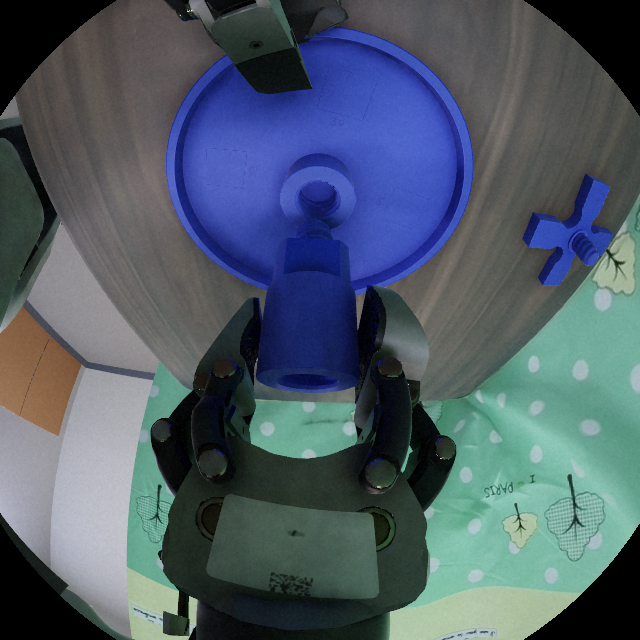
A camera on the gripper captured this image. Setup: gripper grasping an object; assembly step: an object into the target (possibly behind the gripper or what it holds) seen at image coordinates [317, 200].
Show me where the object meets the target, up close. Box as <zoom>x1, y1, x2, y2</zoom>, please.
<zoom>160, 110, 420, 370</zoom>
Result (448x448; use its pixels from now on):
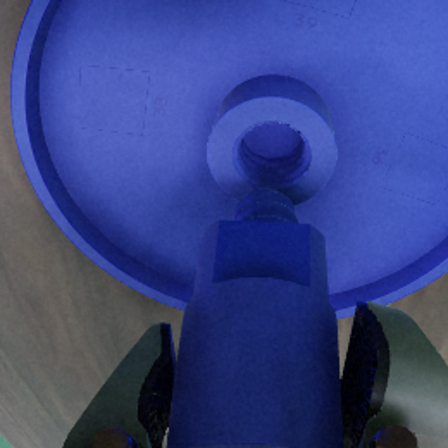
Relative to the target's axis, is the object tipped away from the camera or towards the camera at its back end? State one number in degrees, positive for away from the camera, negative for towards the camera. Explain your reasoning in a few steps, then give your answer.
If it were straight, the object would be seen about 33° from end-on
It's seen about 42° from end-on
Its back end leans 42 - 33 = 9° away from the camera, so its leading end points towards the camera
So: 9
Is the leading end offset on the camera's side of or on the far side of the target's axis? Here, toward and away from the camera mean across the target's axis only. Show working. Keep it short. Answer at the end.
Leading end at (265, 205), target at (272, 155)
Gap along the axis ≈ 5.3 mm
Pushed straight in, it lands at (266, 197)
Its miss has a component of 42.3 px away from the camera
Scale that way ≈ 2.47 px/mm
Offset = 42.3 / 2.47 = 17.1 mm
So: far side
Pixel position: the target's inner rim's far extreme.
(270, 188)
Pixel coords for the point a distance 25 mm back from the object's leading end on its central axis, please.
(262, 259)
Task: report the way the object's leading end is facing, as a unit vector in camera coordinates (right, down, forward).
[0.02, -0.88, 0.47]
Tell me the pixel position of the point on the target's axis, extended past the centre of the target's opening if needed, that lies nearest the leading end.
(271, 162)
